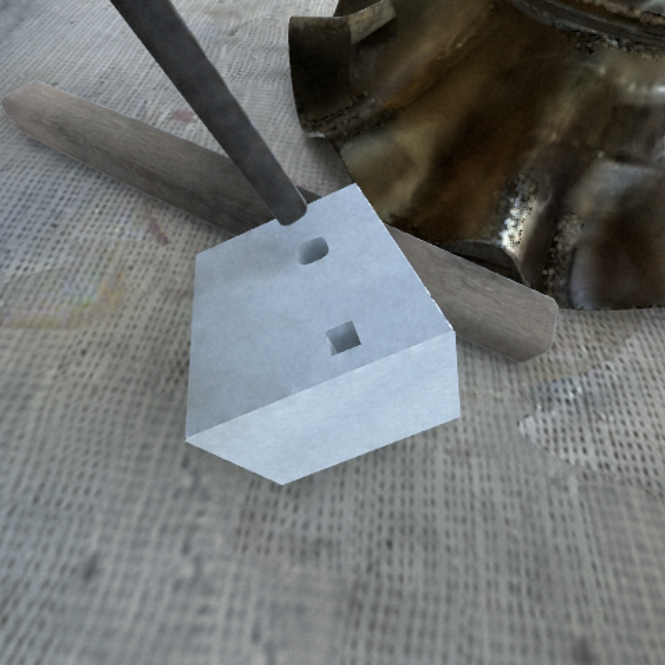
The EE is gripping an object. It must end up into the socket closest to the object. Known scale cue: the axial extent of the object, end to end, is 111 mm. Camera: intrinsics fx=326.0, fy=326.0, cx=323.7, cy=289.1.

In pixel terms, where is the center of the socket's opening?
[311, 250]
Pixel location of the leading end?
[295, 216]
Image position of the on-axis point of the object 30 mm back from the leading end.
[196, 78]
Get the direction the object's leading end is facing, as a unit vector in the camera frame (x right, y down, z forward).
[0.51, 0.66, 0.55]
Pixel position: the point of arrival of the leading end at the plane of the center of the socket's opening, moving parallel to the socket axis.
[314, 255]
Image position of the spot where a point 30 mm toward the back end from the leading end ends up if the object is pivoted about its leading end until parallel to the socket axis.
[220, 65]
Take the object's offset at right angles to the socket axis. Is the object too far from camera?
No
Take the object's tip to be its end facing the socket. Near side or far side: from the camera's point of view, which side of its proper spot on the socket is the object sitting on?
Near side
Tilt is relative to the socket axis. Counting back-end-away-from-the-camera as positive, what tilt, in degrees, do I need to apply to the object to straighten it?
-11.8 degrees
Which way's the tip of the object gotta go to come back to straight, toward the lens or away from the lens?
Away
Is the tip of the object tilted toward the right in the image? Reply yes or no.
yes
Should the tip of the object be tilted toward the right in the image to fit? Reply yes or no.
no
